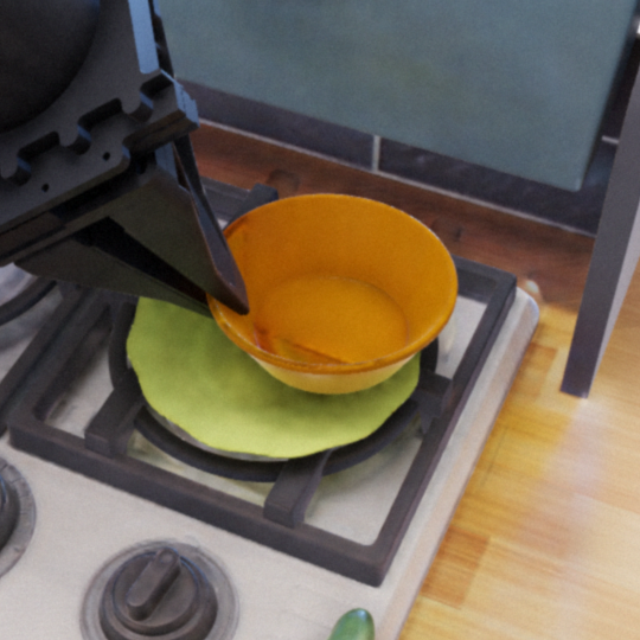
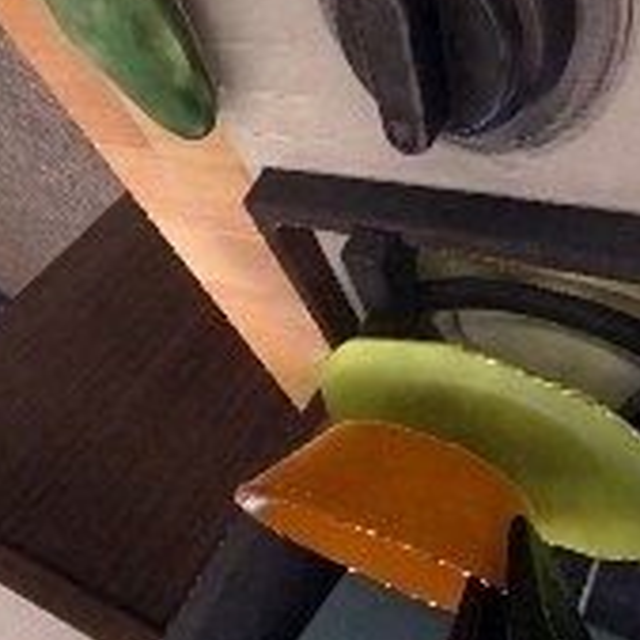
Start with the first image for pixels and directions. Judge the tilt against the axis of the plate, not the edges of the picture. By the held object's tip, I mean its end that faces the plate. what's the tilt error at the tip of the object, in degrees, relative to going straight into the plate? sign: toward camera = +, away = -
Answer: +4°
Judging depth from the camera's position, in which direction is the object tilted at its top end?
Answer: Away from the camera's position
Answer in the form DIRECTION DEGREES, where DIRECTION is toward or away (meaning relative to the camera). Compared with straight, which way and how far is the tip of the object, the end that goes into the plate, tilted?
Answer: toward 4
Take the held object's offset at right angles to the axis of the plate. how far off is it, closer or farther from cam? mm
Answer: closer, 6 mm
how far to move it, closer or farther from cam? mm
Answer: farther, 6 mm
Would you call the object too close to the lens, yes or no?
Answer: Yes
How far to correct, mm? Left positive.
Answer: 16 mm
